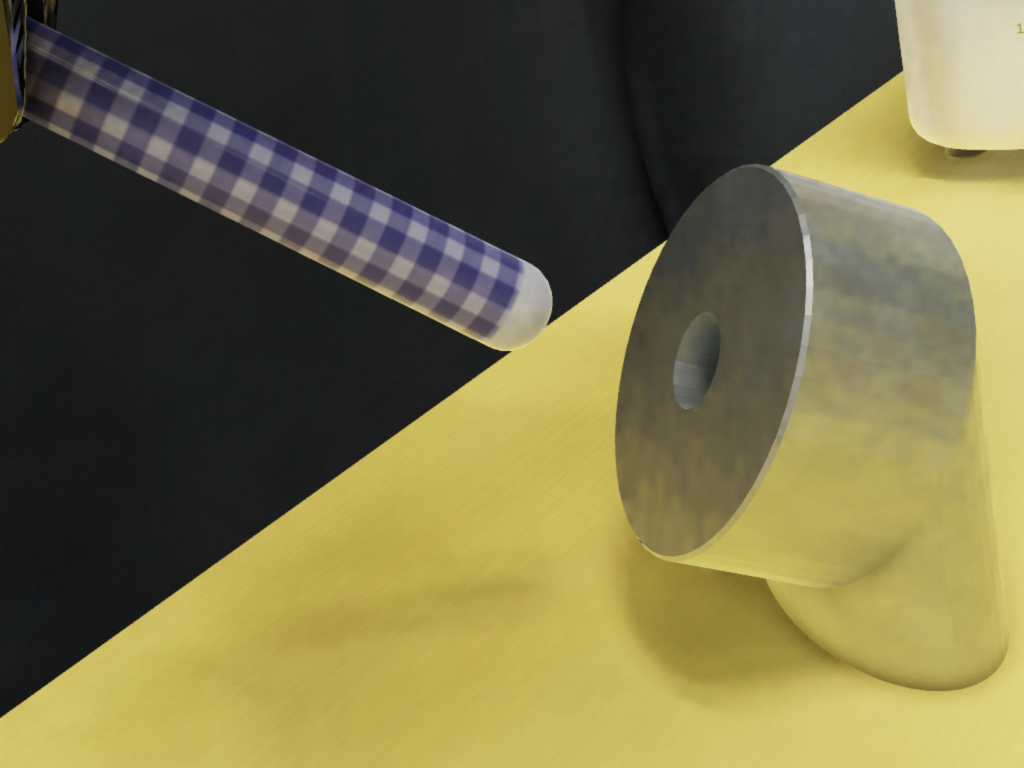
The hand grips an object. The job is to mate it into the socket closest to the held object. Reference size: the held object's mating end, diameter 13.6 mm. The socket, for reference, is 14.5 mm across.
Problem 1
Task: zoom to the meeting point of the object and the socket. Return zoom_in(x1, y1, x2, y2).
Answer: zoom_in(150, 0, 780, 630)
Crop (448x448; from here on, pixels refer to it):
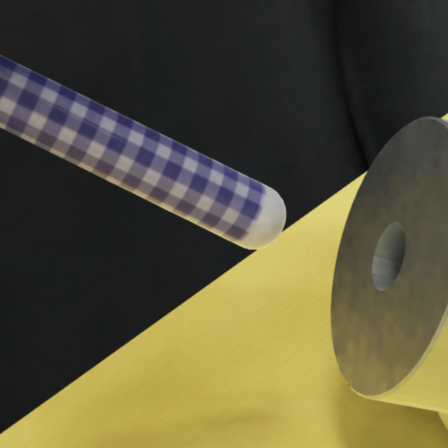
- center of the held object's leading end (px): (280,229)
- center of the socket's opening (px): (388,256)
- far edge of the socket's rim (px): (374,252)
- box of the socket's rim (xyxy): [372, 221, 405, 291]
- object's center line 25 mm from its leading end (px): (175,176)
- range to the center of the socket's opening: 16.4 cm
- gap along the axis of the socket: 21.0 mm
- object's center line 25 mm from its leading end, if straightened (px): (164,202)
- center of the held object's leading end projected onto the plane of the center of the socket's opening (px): (370,251)

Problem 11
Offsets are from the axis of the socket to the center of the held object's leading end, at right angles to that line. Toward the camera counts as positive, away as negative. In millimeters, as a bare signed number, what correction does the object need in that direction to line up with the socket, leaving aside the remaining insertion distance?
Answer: 9.7

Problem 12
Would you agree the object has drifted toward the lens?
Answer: No

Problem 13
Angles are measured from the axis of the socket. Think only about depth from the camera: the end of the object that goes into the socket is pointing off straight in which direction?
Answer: Away from the camera

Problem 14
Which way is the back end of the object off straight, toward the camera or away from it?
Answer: Toward the camera, by 5°.

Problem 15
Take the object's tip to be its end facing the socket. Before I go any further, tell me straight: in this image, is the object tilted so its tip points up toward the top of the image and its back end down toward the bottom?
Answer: No

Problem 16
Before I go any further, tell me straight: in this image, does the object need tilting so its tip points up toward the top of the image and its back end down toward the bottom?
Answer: Yes
